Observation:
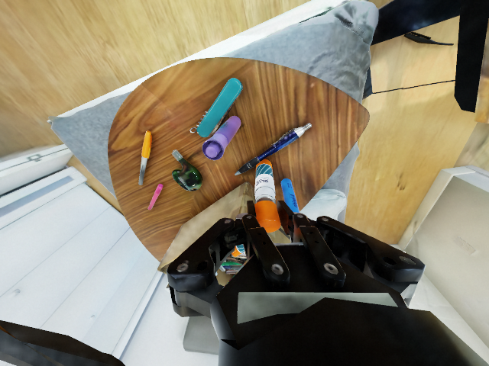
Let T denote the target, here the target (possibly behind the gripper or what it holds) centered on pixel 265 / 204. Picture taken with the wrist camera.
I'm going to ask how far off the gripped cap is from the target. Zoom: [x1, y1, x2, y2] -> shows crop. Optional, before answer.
[210, 170, 310, 270]
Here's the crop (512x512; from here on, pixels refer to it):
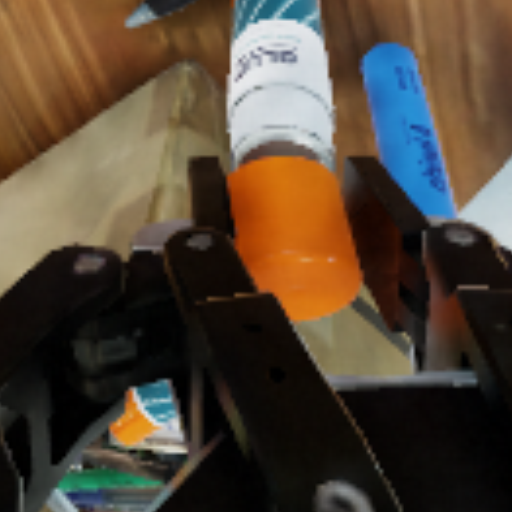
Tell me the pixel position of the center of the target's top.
(283, 174)
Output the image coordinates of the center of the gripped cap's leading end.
(277, 193)
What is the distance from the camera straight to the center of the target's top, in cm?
17.4 cm
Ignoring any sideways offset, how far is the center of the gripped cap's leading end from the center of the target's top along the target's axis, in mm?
4.3 mm
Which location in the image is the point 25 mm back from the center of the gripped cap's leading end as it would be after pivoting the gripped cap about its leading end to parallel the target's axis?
(278, 280)
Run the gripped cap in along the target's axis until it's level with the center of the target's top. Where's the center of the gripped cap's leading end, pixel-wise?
(277, 180)
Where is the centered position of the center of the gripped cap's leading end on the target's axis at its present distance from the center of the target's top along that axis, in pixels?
(283, 186)
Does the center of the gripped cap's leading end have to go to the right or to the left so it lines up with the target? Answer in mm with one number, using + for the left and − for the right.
-1.3
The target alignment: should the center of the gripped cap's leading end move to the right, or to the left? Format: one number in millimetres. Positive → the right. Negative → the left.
1.3
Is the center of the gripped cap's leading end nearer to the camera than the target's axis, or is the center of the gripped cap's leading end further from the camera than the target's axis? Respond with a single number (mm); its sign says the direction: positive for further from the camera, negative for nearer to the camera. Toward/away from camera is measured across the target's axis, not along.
2.0
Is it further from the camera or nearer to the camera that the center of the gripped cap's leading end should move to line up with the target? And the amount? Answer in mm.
nearer, 2.0 mm
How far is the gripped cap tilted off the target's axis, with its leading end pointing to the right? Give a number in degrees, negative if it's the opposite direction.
-7
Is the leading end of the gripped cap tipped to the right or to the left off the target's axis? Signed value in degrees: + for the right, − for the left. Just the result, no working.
-7
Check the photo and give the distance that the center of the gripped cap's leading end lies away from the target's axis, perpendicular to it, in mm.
2.4 mm
